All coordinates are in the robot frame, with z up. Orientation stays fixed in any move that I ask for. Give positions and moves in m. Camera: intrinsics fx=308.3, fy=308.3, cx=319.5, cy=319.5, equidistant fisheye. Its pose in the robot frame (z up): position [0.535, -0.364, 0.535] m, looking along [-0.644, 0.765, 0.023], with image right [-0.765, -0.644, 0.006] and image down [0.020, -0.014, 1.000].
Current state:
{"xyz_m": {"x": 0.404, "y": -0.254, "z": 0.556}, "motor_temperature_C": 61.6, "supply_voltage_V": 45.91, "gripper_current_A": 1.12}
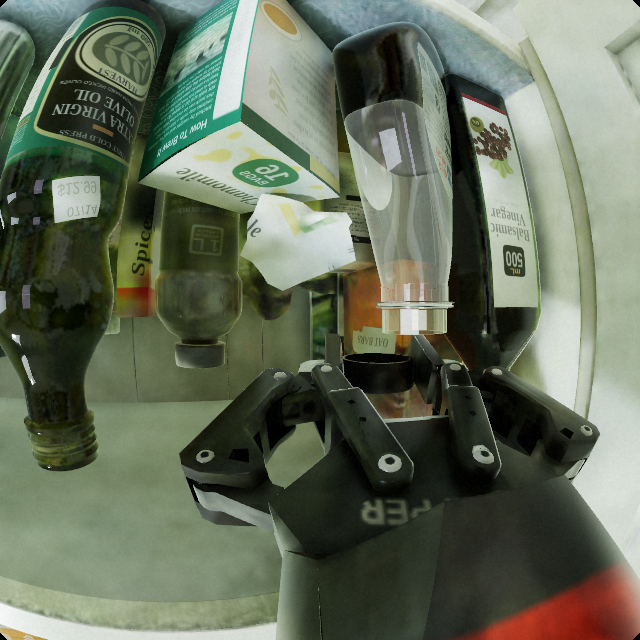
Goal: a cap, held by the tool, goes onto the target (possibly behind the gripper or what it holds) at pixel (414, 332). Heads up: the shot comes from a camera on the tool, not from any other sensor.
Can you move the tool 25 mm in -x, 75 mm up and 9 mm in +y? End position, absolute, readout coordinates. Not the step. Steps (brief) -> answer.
Now at {"x": 0.404, "y": -0.254, "z": 0.556}
Move by {"x": -0.025, "y": 0.009, "z": 0.075}
x: 0.404 - 0.025 = 0.379
y: -0.254 + 0.009 = -0.245
z: 0.556 + 0.075 = 0.631
So: {"x": 0.379, "y": -0.245, "z": 0.631}

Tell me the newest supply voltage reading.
45.91 V
